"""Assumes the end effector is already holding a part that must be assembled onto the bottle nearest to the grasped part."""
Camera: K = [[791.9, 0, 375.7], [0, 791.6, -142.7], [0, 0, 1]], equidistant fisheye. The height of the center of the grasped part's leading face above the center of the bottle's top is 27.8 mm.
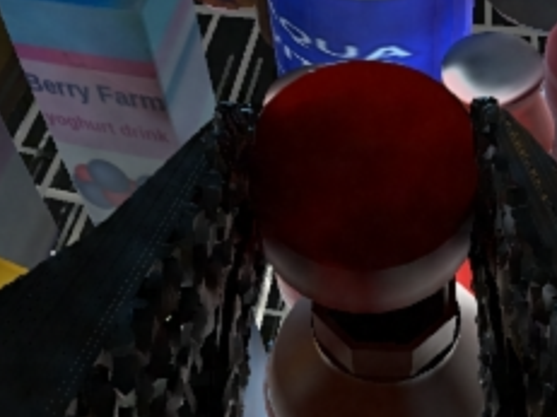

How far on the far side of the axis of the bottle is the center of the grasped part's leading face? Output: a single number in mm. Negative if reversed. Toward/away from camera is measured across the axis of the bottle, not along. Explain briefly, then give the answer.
Leading end at x=366, y=205, bottle at x=384, y=287
Gap along the axis ≈ 27.8 mm
Pushed straight on, it lands at x=370, y=297
Its miss has a component of 9.9 px toward the camera
Scale that way ≈ 5.2 px/mm
Offset = 9.9 / 5.2 = 1.9 mm
=> -1.9
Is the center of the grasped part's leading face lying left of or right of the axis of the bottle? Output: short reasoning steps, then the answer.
Leading end at x=366, y=205, bottle at x=384, y=287
Gap along the axis ≈ 27.8 mm
Pushed straight on, it lands at x=370, y=297
Its miss has a component of 13.6 px left
Scale that way ≈ 6.19 px/mm
Offset = 13.6 / 6.19 = 2.2 mm
=> Left
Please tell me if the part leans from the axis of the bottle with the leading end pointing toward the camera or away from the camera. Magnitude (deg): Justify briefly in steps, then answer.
If it were straight, the part would be seen about 34° from end-on
It's seen about 22° from end-on
Its top leans 34 - 22 = 12° toward the camera, so its leading end points away from the camera
=> Away, 12 deg
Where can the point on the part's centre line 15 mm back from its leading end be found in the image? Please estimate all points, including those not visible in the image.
x=364, y=158
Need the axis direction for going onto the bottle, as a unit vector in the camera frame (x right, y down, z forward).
[0.02, 0.86, 0.51]
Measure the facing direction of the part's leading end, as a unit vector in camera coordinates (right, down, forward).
[0.01, 0.74, 0.68]
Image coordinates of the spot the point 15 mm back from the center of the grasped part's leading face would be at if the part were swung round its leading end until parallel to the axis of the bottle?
x=363, y=137
